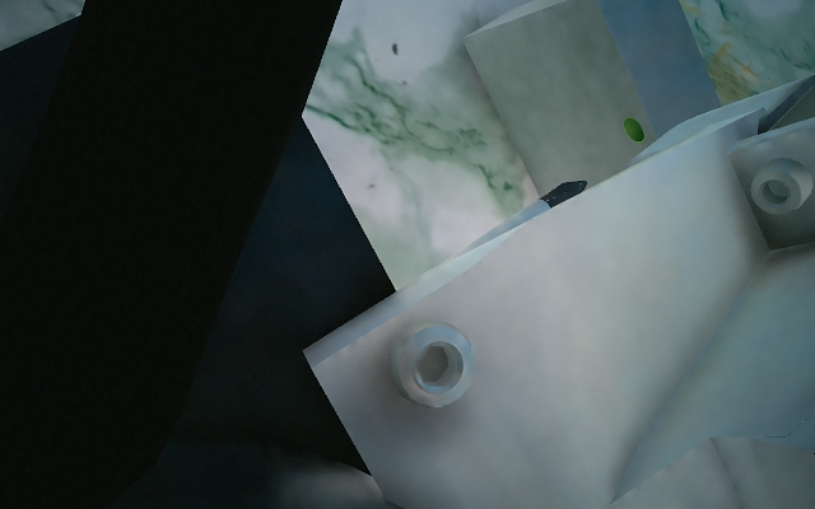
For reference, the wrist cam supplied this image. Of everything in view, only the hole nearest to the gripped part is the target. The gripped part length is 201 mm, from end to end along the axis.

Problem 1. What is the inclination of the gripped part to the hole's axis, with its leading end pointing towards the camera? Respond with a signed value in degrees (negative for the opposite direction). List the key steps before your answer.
Leading end at (585, 182)
10 mm back along its center line: (558, 200)
If it were straight, that would be at (554, 203)
The difference has a component of 3.4 px nearer to the camera
At about 1.86 px/mm, that's 3.4 / 1.86 = 1.8 mm
Its rear end leans asin(1.8 / 10) = 10° that way, so its leading end points further from the camera
Answer: -10
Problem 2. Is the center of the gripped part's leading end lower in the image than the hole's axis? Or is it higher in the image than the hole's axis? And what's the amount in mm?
4.0 mm lower
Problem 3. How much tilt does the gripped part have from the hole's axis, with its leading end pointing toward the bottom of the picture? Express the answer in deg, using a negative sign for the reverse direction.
1
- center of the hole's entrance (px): (633, 130)
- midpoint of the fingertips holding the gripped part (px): (163, 459)
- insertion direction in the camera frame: [0.81, -0.53, 0.26]
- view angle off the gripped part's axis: 51°
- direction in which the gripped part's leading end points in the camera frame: [0.76, -0.48, 0.43]
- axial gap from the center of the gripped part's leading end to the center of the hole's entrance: 19.6 mm
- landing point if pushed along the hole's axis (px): (644, 142)
